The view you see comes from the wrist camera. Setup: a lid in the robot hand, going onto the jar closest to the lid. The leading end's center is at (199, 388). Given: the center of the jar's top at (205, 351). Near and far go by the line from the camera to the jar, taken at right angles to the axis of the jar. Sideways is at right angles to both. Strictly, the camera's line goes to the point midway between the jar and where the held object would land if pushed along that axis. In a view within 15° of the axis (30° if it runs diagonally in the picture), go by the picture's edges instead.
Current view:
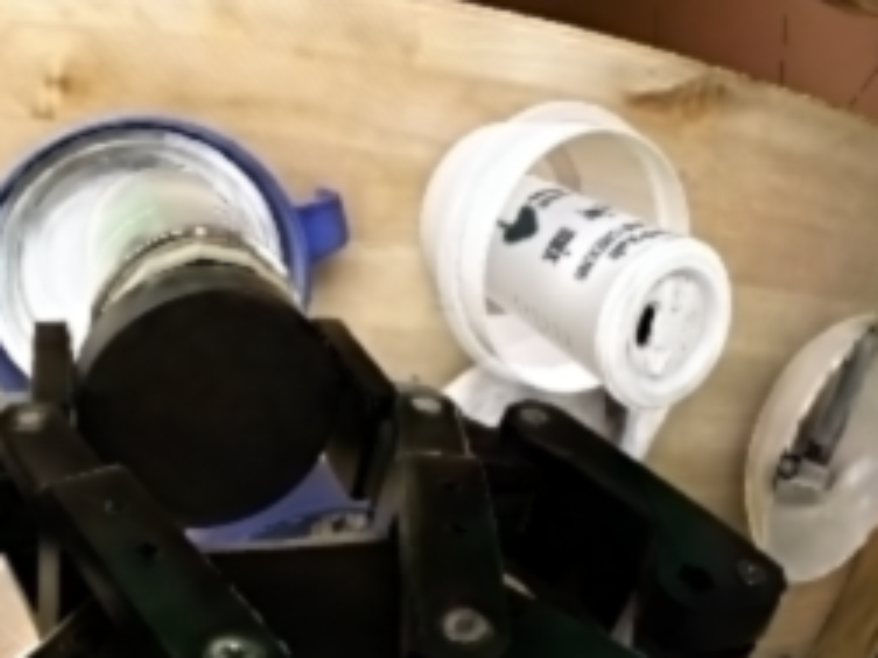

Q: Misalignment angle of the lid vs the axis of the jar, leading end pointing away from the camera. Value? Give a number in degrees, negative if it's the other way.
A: -2.0
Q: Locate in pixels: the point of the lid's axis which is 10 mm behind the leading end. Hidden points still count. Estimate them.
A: (209, 411)
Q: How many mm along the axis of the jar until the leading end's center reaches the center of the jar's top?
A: 17.4 mm
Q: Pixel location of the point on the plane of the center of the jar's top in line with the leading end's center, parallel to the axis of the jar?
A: (188, 354)
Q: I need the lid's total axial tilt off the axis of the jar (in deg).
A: 3.1°
